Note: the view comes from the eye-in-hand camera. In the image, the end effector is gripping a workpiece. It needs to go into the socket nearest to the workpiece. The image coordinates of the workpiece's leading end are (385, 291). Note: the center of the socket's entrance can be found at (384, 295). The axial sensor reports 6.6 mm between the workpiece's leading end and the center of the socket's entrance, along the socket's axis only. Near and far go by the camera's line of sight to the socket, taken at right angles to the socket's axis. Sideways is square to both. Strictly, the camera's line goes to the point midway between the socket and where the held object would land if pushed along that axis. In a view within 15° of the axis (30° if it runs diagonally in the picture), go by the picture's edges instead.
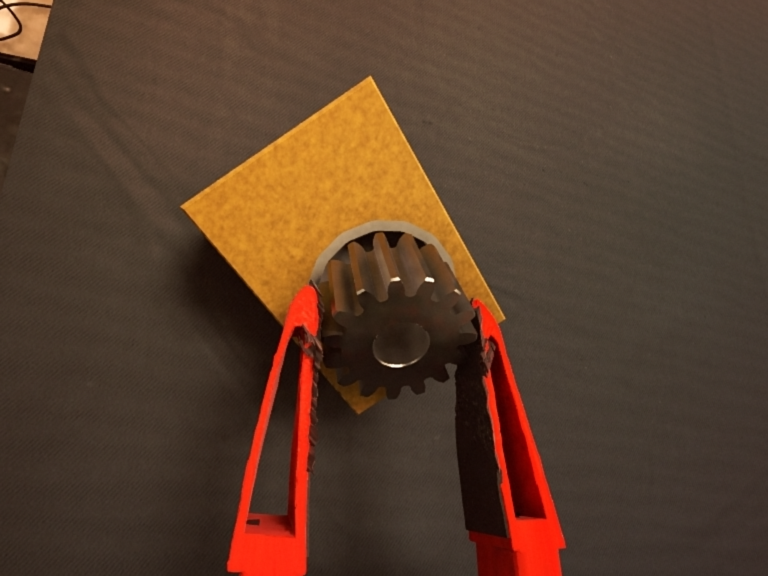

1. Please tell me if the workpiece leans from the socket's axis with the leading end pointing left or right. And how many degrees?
7° right
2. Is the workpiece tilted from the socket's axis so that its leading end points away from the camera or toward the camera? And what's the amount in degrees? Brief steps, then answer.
Leading end at (385, 291)
20 mm back along its center line: (397, 332)
If it were straight, that would be at (400, 318)
The difference has a component of 11.6 px away from the camera
At about 3.19 px/mm, that's 11.6 / 3.19 = 3.6 mm
Its rear end leans asin(3.6 / 20) = 10° that way, so its leading end points toward the camera
Answer: 10° toward
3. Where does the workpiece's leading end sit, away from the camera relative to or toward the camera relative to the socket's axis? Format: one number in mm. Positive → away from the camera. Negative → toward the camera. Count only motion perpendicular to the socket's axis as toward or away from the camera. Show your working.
Leading end at (385, 291), socket at (384, 295)
Gap along the axis ≈ 6.6 mm
Pushed straight in, it lands at (382, 284)
Its miss has a component of 10.3 px toward the camera
Scale that way ≈ 2.75 px/mm
Offset = 10.3 / 2.75 = 3.7 mm
Answer: -3.7
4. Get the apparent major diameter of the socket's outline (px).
133
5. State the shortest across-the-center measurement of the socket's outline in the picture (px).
120
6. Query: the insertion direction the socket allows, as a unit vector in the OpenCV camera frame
[-0.19, -0.35, 0.92]
